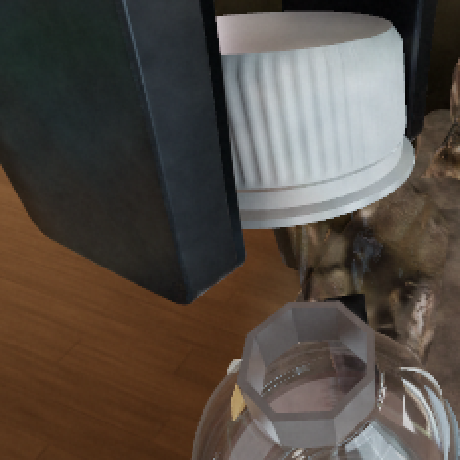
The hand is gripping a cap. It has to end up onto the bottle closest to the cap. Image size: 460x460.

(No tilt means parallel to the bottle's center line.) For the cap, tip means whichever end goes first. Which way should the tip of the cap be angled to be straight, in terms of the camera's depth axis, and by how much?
Away from the camera, 14°
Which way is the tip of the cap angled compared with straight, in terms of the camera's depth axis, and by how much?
Toward the camera, 14°
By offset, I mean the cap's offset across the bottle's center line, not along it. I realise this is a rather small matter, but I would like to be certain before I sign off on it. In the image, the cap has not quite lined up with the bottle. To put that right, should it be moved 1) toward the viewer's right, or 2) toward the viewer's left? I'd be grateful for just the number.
2
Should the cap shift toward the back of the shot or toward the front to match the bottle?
Toward the front
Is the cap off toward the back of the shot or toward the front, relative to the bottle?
Toward the back
